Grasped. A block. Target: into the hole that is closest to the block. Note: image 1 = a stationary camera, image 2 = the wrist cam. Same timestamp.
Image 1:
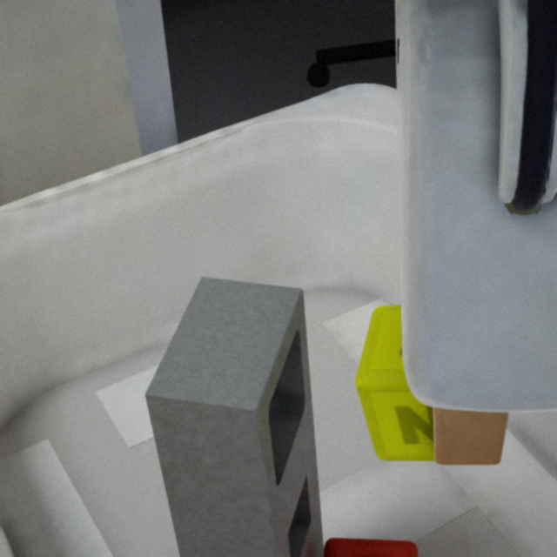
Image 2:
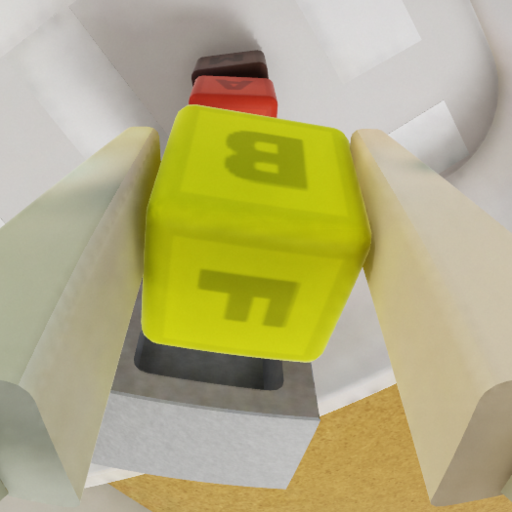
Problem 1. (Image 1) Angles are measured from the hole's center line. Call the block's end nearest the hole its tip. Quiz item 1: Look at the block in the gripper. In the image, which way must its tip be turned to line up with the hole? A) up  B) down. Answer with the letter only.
A

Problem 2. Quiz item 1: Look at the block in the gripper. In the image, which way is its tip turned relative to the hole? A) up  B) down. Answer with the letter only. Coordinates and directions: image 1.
B

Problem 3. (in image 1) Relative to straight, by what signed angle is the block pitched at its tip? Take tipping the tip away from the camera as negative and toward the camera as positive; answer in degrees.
-7°

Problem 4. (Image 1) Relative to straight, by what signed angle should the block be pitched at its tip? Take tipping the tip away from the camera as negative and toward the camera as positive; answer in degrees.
+7°

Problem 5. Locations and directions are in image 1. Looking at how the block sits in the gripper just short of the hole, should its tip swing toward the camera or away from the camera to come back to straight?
Its tip should swing 7° toward the camera.

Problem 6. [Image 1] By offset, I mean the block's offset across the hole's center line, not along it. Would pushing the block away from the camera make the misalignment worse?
No

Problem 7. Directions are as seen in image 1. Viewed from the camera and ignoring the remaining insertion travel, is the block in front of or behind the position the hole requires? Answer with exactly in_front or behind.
in_front

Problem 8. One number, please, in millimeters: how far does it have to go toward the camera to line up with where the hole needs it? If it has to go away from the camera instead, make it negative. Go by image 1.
-14 mm

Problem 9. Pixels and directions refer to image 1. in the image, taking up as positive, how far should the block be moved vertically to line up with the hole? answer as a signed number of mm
-11 mm

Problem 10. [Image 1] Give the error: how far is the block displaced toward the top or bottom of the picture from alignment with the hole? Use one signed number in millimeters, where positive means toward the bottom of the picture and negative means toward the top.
-11 mm
